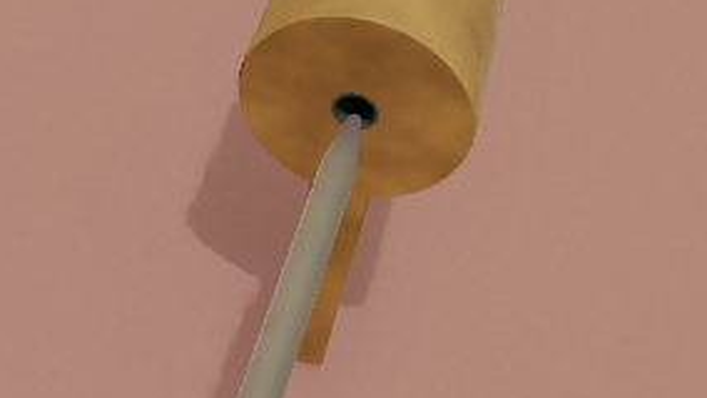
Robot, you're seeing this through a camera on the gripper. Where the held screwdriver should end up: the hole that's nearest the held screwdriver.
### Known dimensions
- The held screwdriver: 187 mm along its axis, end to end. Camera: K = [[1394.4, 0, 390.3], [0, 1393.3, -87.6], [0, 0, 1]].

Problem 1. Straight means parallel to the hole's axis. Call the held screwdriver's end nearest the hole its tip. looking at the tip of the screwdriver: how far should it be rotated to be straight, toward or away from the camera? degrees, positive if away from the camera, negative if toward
+2°

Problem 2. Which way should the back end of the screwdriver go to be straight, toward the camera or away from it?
Toward the camera, by 2°.

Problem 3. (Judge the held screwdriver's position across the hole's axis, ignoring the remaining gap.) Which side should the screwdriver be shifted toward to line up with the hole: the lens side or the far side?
the far side

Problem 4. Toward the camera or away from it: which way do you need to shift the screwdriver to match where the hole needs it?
Away

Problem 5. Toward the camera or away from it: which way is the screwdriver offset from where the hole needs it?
Toward
